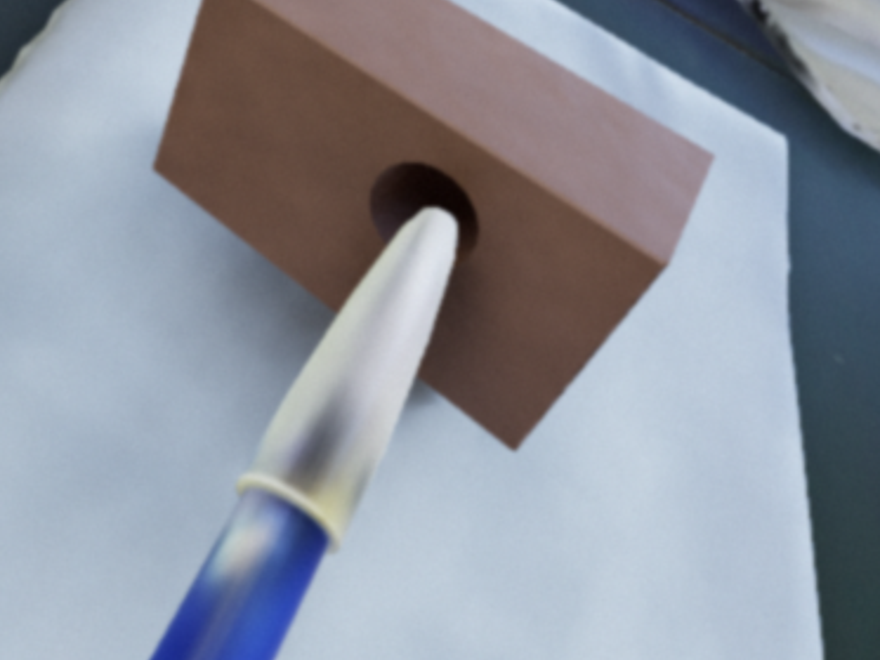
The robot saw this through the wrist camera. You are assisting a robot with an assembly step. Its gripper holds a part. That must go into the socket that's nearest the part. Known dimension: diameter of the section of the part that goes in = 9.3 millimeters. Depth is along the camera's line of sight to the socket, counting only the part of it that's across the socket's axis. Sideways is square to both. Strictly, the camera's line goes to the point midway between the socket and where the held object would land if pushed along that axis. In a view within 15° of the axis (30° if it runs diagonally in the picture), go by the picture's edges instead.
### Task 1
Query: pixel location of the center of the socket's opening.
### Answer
(422, 216)

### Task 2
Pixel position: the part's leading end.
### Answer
(440, 218)

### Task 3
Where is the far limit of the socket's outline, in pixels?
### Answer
(390, 249)

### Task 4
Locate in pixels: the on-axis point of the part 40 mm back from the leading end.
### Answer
(263, 562)

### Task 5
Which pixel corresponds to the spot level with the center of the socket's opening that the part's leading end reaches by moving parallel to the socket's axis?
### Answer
(452, 205)

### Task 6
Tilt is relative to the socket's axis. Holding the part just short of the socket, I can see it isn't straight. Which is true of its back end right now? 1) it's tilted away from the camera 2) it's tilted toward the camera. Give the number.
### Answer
1

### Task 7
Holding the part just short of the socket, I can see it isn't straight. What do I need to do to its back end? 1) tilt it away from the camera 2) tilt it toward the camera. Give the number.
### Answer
2

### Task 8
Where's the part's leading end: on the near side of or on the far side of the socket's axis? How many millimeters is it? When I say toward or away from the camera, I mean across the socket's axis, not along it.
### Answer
Near side, 4.2 mm

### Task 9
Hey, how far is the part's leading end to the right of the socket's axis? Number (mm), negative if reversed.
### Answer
+1.6

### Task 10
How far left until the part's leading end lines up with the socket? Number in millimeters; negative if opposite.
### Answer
+1.6

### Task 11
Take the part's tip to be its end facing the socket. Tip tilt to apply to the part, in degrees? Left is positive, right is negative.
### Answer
-12°

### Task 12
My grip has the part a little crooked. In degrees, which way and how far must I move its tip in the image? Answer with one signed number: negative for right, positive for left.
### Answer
-12°

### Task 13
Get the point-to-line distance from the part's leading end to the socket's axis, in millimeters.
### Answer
4.5 mm
